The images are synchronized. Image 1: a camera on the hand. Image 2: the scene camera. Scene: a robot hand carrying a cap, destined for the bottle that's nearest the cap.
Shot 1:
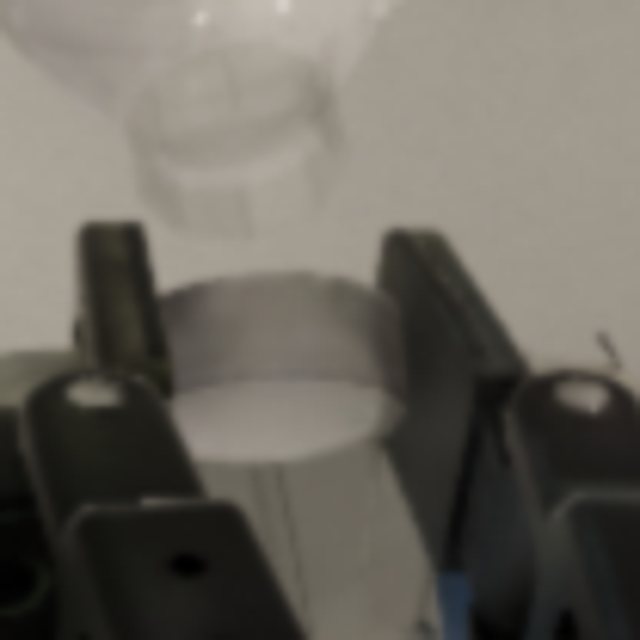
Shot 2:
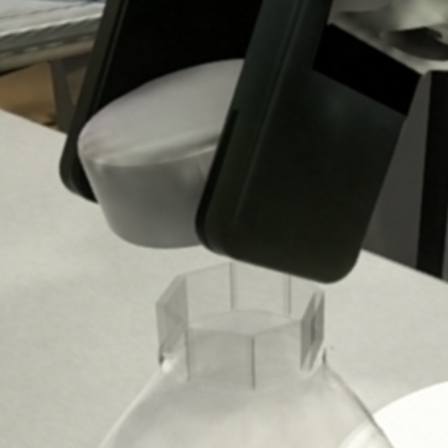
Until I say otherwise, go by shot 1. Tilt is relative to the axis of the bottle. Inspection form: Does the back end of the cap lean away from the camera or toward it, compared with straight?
The back end leans 12° away from the camera.
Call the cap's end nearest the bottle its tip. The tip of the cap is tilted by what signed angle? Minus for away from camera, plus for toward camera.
+12°
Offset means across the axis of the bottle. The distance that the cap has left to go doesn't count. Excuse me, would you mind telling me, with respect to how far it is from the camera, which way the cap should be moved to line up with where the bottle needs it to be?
Nearer the camera
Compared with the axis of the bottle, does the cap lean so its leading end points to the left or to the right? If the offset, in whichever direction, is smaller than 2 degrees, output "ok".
Right
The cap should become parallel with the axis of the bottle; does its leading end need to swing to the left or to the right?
Left
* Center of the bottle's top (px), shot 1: [245, 178]
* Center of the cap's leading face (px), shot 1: [263, 320]
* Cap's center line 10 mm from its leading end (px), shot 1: [267, 409]
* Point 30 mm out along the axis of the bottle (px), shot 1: [293, 405]
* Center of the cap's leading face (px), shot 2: [215, 190]
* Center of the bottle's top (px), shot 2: [240, 297]
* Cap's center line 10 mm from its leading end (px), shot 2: [192, 120]
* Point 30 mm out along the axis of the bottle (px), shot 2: [234, 87]
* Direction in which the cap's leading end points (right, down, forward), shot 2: [0.24, 0.77, 0.59]
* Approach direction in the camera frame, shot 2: [0.01, 0.85, 0.53]
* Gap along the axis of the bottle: 17.0 mm
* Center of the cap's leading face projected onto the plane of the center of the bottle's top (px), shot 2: [220, 304]
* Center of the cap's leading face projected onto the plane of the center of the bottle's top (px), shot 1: [238, 198]
